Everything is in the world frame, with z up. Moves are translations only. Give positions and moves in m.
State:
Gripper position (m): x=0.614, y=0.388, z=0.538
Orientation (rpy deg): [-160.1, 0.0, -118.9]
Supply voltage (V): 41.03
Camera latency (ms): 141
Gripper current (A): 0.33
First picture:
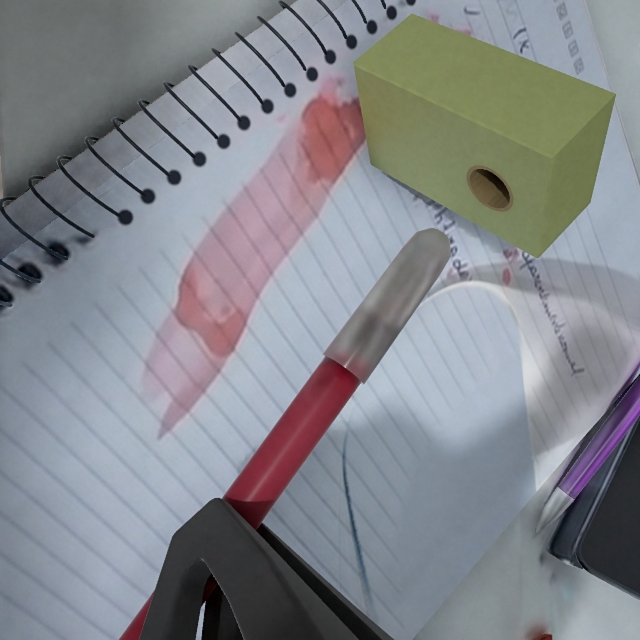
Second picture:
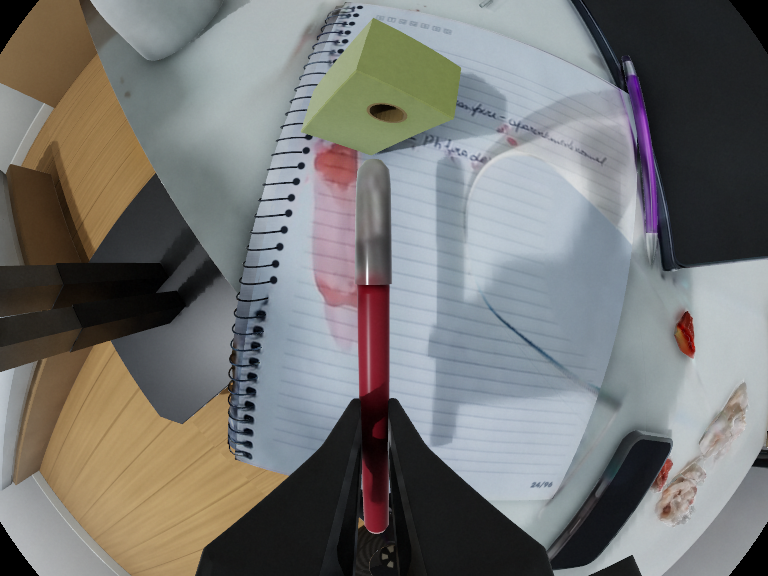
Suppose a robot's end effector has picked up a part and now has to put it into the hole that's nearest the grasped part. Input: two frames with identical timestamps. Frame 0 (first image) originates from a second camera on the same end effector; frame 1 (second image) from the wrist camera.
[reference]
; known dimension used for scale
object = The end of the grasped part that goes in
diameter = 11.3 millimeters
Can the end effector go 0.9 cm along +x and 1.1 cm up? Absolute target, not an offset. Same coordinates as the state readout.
x=0.623, y=0.388, z=0.549
